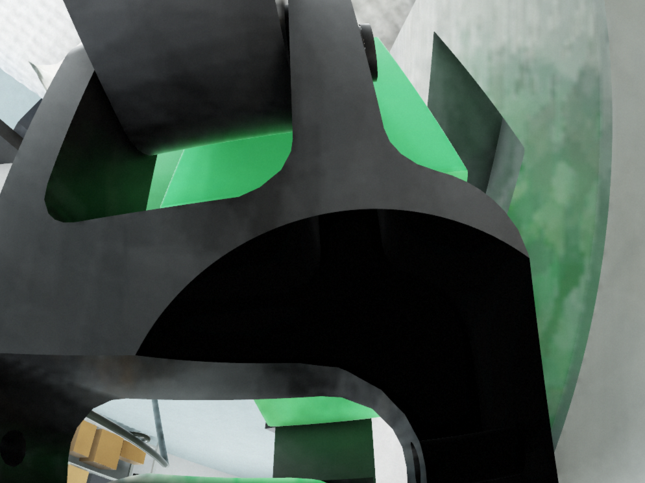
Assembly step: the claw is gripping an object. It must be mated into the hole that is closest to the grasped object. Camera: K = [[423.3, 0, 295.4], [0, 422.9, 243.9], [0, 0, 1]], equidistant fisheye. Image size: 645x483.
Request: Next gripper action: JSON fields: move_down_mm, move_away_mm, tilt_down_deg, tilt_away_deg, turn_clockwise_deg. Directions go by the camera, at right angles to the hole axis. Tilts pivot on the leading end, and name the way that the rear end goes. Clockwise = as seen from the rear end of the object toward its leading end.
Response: {"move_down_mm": -2.5, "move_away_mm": 5.2, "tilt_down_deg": -8, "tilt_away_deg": 1, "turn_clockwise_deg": -1}
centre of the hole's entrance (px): (443, 207)
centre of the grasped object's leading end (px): (411, 217)
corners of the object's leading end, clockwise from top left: (378, 36), (468, 168), (429, 411), (389, 235)
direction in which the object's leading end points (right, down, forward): [0.99, -0.12, -0.10]
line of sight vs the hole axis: 76.2°
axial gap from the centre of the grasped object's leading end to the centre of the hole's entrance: 8.5 mm
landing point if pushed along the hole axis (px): (448, 218)
